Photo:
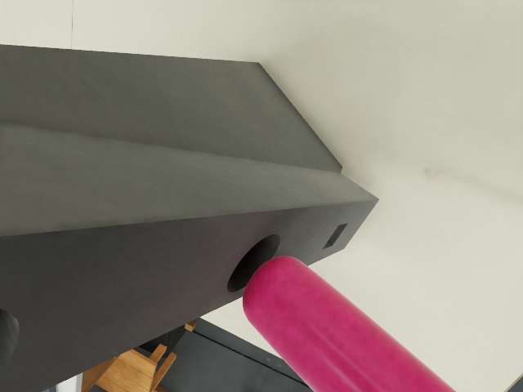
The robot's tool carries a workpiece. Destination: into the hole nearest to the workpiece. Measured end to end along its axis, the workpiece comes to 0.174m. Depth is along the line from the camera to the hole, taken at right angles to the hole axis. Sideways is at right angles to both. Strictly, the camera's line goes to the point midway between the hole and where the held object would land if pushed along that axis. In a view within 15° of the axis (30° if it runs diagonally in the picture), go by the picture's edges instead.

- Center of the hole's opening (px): x=254, y=263
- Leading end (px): x=256, y=273
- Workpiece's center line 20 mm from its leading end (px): x=311, y=324
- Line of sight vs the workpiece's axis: 73.6°
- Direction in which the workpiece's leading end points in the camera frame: [-0.71, -0.56, 0.42]
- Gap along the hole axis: 4.2 mm
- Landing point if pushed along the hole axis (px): x=246, y=263
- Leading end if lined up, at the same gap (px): x=264, y=272
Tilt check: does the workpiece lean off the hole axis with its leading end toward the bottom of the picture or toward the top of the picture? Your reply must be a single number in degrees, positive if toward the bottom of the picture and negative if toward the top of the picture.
1.1
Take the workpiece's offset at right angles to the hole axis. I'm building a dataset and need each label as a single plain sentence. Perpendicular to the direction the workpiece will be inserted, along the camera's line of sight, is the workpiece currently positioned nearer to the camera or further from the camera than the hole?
It is positioned nearer to the camera.
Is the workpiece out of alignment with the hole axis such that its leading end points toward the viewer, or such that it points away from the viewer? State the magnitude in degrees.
Toward, 1.0°
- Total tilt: 1.5°
